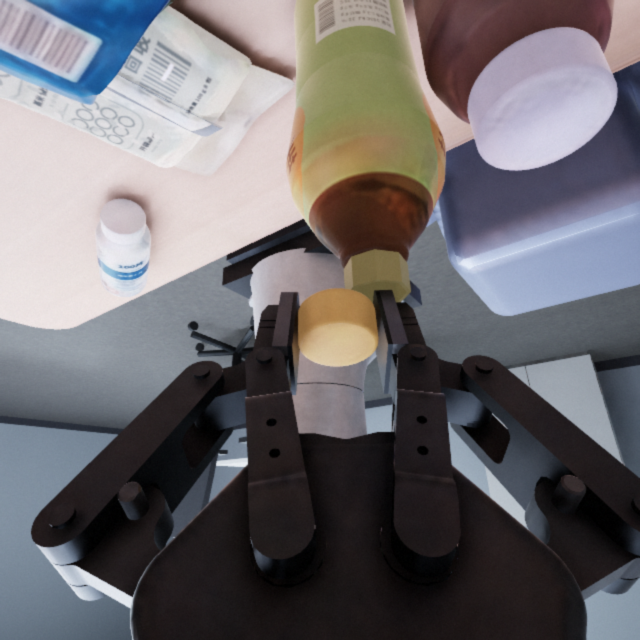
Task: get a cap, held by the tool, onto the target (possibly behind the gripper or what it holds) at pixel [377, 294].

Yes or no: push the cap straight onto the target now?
No. Tilt the cap's back end 16° farther from the camera, pivoting on its leading end. Shift the cap 17 mm right and 3 mm closer to the camera. Then slide it straight on.

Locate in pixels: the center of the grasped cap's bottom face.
[336, 313]

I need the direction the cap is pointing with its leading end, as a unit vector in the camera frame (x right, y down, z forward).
[-0.02, -0.78, 0.63]

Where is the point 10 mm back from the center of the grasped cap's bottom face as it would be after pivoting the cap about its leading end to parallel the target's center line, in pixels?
[337, 336]

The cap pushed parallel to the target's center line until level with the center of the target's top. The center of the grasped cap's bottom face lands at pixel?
[335, 301]

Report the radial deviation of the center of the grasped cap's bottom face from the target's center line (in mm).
17

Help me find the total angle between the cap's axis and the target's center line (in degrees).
16
